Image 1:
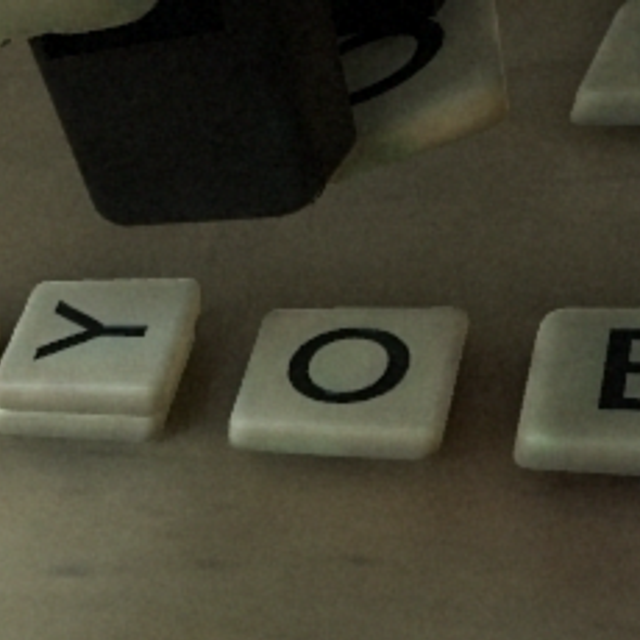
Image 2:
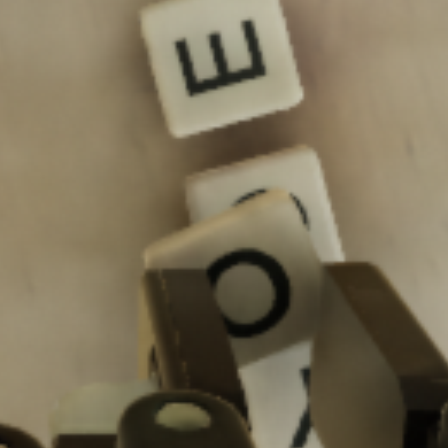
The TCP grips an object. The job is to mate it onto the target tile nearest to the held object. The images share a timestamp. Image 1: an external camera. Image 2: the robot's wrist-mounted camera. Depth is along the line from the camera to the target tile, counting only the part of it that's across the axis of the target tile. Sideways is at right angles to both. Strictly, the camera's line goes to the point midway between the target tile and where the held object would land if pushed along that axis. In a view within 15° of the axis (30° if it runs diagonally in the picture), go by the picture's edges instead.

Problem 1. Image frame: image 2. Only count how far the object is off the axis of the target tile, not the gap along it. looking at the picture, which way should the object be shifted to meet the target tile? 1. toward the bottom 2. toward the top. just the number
2
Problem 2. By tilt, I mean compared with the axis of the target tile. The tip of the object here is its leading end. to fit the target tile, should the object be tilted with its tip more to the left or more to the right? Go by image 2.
right
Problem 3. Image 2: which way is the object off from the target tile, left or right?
left
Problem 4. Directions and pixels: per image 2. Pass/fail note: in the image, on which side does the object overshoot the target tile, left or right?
Left
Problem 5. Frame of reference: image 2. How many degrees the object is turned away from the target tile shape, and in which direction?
10° counterclockwise
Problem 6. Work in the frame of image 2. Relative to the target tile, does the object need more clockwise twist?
Yes.
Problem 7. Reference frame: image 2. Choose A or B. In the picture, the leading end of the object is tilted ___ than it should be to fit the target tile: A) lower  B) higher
B
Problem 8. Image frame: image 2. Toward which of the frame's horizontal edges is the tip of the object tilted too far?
Toward the top edge
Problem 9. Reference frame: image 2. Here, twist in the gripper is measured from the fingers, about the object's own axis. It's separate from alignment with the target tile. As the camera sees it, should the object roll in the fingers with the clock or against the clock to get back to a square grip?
with the clock
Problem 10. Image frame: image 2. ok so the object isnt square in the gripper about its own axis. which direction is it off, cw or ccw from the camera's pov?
ccw
